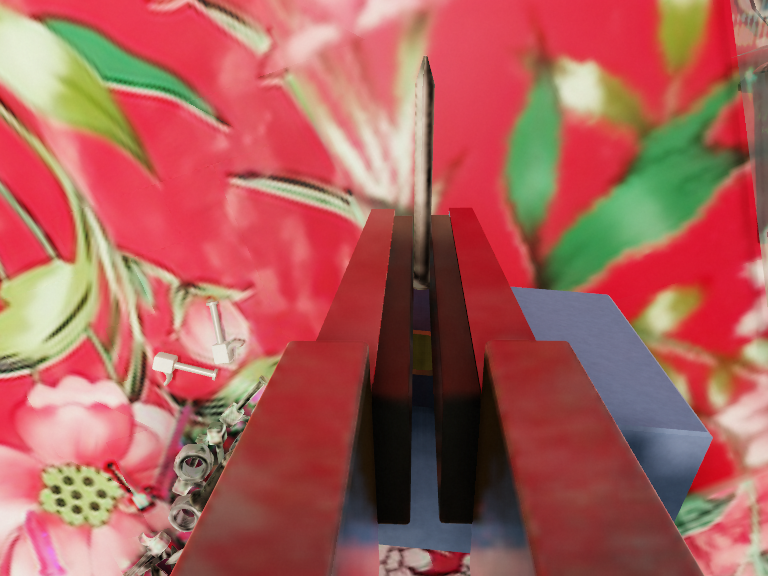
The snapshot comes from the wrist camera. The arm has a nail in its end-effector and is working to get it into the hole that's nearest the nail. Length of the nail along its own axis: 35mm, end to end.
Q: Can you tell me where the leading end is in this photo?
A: (421, 283)
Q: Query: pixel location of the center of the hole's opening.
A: (419, 351)
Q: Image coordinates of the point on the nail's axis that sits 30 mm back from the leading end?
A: (424, 93)
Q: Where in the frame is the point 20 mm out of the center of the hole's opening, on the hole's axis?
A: (432, 231)
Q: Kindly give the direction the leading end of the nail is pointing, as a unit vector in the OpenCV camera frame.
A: [0.02, 0.84, 0.54]
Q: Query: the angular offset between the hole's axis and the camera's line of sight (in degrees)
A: 57°
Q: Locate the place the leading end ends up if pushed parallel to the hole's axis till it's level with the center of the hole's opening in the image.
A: (417, 324)
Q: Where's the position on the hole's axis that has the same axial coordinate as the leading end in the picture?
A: (424, 307)
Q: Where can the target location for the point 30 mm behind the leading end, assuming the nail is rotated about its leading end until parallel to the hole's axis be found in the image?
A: (442, 90)
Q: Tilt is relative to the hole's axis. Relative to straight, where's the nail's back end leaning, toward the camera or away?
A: It's leaning toward the camera.
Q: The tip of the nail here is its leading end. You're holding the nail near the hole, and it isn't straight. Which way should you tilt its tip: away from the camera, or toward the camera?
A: toward
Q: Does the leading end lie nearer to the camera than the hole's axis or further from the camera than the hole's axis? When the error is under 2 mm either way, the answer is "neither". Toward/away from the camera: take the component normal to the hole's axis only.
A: Further
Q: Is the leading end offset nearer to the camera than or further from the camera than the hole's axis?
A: Further
